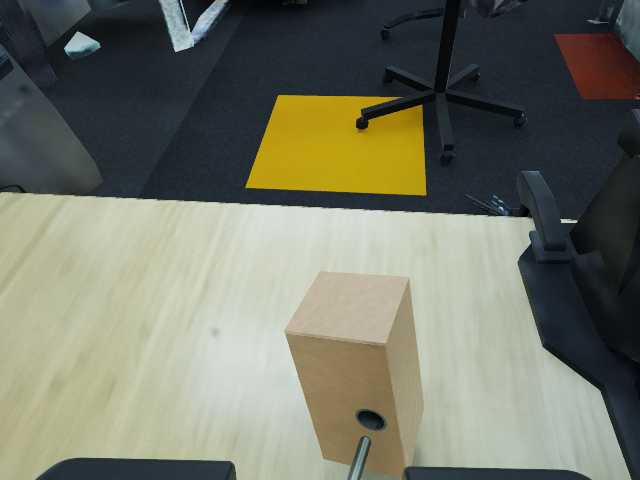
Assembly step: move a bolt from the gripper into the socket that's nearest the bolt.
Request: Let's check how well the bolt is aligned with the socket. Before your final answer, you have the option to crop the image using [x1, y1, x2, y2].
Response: [320, 370, 430, 480]
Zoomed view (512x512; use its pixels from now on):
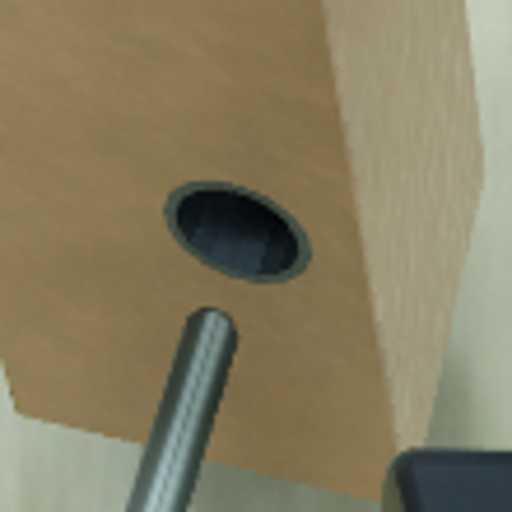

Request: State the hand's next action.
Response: Swing the bolt's back end 4° closer to the camera, pivoting on its leading end. Then slide it straight in.
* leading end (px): (215, 318)
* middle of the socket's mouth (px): (236, 232)
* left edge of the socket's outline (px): (175, 208)
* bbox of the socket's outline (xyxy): [176, 188, 298, 275]
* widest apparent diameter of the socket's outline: 131 px
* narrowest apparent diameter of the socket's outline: 74 px
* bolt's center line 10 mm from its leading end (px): (177, 441)
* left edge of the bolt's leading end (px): (189, 307)
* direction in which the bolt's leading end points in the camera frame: [0.35, -0.60, 0.72]
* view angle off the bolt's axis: 63°
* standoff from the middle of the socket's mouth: 8.1 mm
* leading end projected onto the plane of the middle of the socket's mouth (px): (244, 231)
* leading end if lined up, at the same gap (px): (208, 320)
